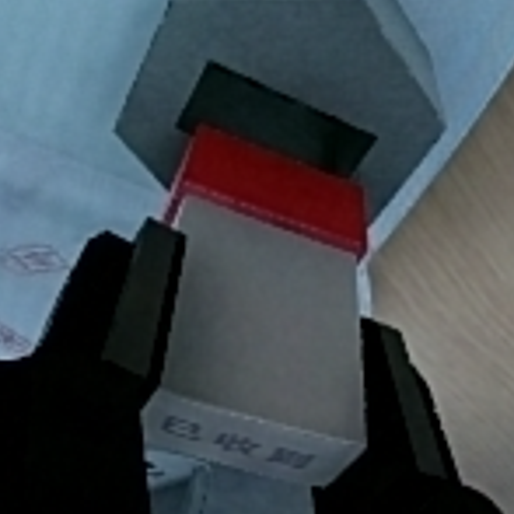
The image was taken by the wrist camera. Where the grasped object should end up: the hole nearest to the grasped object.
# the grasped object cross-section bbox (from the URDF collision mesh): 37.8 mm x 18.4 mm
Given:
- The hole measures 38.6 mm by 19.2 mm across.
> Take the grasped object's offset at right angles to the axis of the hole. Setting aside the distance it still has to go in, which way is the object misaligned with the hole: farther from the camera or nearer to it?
Farther
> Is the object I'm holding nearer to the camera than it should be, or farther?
It's farther than it should be.
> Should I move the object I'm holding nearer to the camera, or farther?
I should move it nearer.
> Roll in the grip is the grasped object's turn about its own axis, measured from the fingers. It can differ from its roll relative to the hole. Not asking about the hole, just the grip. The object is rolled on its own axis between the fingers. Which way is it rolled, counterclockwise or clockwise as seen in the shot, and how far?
Counterclockwise, 7°
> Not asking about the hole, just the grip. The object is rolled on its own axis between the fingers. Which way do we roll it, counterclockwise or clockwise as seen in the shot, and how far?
Clockwise, 7°
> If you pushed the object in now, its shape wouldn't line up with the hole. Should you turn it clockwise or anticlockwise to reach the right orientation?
Turn it clockwise.
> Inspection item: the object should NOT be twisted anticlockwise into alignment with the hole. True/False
True
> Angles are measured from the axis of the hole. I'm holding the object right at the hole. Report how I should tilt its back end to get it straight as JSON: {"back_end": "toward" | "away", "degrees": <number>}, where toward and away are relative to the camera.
{"back_end": "away", "degrees": 5}
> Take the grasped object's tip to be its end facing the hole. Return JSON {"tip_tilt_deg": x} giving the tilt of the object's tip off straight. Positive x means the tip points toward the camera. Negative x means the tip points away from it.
{"tip_tilt_deg": -5}
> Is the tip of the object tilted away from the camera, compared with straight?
Yes
